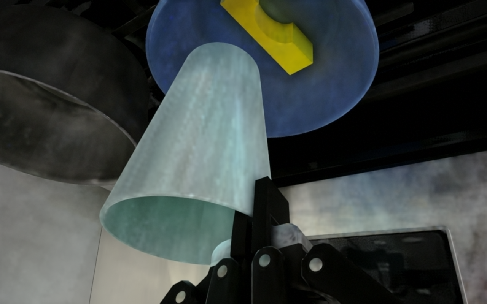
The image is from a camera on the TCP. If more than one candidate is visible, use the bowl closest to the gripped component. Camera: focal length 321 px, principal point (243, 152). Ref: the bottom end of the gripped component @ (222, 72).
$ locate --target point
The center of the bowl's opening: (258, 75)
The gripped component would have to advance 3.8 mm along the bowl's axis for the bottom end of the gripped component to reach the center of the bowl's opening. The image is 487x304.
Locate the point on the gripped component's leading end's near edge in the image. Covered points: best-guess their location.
(224, 41)

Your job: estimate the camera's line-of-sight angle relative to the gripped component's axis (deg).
40

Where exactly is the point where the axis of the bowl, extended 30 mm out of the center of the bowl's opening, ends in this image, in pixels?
(255, 106)

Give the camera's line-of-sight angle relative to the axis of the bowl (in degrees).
46

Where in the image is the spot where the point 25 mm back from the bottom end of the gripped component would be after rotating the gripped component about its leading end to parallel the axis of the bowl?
(218, 98)

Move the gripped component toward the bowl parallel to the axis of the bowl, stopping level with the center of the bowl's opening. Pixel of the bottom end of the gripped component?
(223, 69)

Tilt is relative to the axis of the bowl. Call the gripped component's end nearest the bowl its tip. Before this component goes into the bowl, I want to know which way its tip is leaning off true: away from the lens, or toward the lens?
Away from the lens

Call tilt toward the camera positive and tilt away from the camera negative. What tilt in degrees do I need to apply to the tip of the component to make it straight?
+6°

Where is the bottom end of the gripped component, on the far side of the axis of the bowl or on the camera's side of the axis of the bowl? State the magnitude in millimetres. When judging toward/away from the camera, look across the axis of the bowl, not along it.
1.0 mm to the camera's side

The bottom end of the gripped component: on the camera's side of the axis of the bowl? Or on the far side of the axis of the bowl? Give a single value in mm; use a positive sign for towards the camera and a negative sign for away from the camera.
+1.0

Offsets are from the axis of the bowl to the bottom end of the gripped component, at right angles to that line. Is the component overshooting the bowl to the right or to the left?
left

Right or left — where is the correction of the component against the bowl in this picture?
Right

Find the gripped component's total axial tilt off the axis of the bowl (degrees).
6
